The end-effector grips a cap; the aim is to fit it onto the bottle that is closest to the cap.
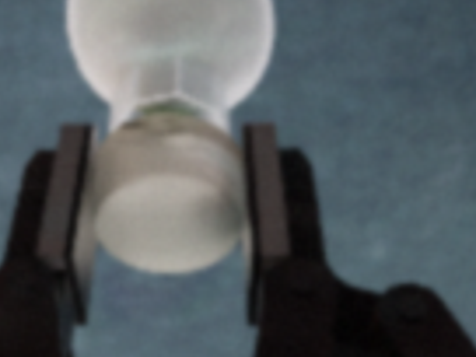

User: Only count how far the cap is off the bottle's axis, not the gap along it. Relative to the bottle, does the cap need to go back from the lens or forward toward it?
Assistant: Forward toward the lens, 2 mm.
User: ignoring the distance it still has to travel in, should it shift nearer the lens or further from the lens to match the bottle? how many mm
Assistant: nearer the lens, 2 mm
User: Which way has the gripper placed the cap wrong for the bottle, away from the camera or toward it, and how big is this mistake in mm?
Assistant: Away from the camera, 2 mm.
